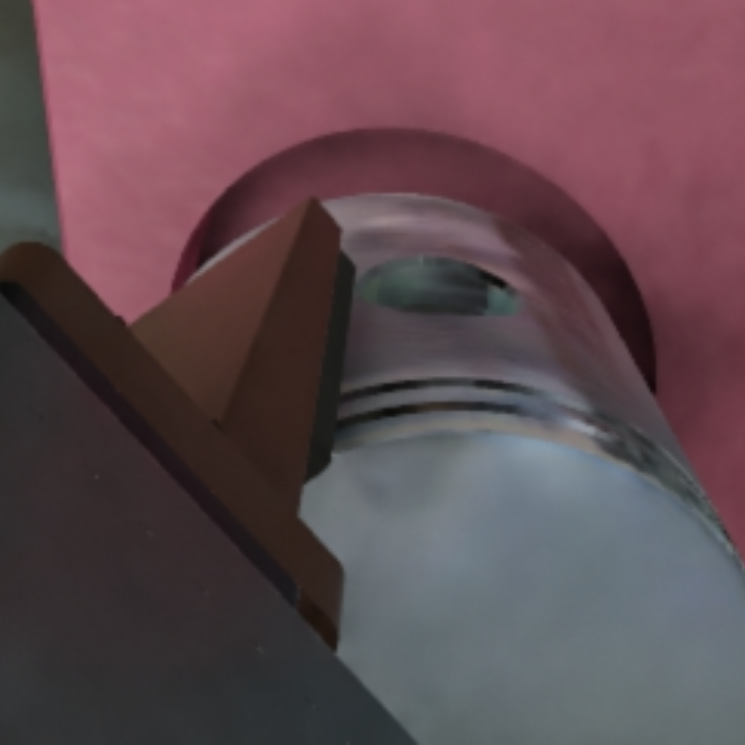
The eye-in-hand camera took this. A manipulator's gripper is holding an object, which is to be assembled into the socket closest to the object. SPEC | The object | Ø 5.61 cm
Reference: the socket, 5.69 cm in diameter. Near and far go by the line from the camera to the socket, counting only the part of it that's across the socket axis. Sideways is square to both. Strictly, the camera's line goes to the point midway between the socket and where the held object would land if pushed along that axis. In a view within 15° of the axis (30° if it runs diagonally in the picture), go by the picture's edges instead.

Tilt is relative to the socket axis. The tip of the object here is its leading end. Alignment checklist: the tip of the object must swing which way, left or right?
right

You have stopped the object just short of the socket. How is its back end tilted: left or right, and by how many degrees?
Right, 13.8°

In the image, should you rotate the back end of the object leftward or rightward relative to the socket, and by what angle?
Leftward, 13.8°

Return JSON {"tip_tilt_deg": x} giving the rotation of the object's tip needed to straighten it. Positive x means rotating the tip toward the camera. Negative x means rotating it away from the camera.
{"tip_tilt_deg": 11.7}

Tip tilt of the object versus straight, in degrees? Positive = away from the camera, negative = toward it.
+11.7°

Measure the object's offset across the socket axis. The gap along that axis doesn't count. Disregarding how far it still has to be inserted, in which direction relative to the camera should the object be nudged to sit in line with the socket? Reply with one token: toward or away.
toward

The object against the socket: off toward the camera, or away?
away

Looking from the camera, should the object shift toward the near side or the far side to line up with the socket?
Near side
